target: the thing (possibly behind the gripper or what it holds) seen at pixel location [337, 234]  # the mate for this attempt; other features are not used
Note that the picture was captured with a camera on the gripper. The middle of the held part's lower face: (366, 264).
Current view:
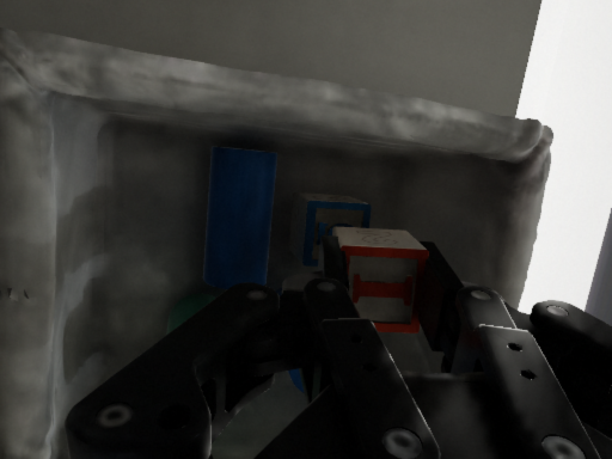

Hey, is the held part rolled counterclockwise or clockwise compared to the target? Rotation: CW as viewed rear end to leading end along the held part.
Counterclockwise
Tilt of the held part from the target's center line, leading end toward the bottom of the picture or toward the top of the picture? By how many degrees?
Up, 2°
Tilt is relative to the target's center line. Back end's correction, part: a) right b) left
a
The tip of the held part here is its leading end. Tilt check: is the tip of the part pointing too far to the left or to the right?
right
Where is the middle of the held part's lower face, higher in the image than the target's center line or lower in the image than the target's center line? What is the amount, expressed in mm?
Lower, 6.9 mm
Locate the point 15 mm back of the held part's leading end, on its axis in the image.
(373, 277)
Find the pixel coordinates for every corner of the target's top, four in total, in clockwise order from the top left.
(307, 199), (372, 203), (365, 267), (302, 266)
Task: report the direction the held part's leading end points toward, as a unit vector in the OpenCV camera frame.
[-0.03, -0.22, 0.97]
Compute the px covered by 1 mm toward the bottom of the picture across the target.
2.2
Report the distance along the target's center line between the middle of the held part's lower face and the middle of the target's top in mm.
26.5 mm
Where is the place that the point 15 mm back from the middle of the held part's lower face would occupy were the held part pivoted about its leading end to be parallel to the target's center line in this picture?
(381, 275)
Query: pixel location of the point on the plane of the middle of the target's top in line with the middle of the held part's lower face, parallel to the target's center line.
(345, 249)
